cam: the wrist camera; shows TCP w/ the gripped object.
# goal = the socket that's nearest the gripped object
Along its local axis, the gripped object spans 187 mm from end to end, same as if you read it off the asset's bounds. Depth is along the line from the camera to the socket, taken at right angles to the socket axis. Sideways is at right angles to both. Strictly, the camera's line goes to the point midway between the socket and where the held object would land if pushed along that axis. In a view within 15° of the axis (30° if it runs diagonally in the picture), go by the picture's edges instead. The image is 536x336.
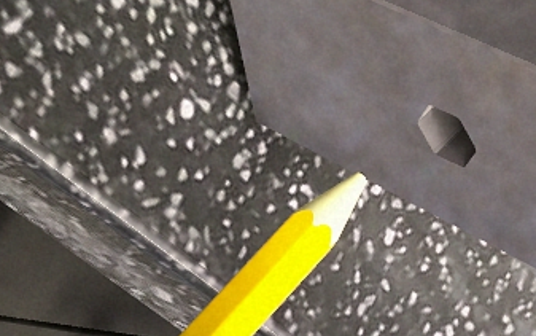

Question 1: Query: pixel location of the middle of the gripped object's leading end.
(363, 175)
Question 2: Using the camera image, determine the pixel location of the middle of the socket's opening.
(446, 136)
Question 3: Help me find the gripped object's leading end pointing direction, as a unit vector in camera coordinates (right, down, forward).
[0.64, -0.67, 0.37]
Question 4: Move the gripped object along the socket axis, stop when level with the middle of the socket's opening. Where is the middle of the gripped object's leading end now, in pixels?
(429, 115)
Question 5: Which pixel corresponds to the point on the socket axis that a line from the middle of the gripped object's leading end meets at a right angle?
(381, 197)
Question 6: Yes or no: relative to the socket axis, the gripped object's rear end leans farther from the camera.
yes
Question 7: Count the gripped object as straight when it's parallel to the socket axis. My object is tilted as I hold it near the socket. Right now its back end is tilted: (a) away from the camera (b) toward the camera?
a
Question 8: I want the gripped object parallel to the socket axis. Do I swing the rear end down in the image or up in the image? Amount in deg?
up, 5°
